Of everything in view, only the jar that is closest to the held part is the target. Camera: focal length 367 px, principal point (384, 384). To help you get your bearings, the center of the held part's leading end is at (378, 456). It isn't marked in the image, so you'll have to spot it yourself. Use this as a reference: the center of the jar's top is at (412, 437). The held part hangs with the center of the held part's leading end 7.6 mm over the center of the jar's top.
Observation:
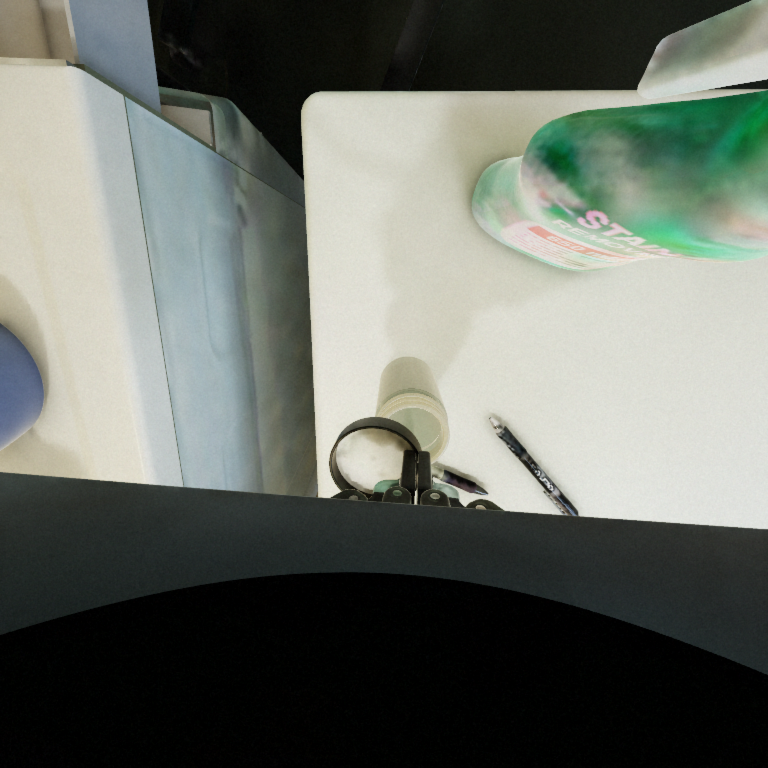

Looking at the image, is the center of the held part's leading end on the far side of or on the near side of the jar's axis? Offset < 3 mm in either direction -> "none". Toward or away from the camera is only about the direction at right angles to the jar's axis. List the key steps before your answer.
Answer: Leading end at (378, 456), jar at (412, 437)
Gap along the axis ≈ 7.6 mm
Pushed straight on, it lands at (378, 450)
Its miss has a component of 12.4 px to the far side
Scale that way ≈ 1.52 px/mm
Offset = 12.4 / 1.52 = 8.2 mm
Final answer: Far side
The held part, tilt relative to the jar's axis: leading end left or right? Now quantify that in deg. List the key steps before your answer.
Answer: Leading end at (378, 456)
10 mm back along its center line: (375, 465)
If it were straight, that would be at (377, 465)
The difference has a component of 1.5 px left
At about 1.81 px/mm, that's 1.5 / 1.81 = 0.8 mm
Its back end leans asin(0.8 / 10) = 5° that way, so its leading end points right
Final answer: Right, 5 degrees
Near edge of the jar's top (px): (412, 402)
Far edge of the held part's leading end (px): (379, 494)
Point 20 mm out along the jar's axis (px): (414, 454)
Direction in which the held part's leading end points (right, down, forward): [0.11, -0.31, 0.94]
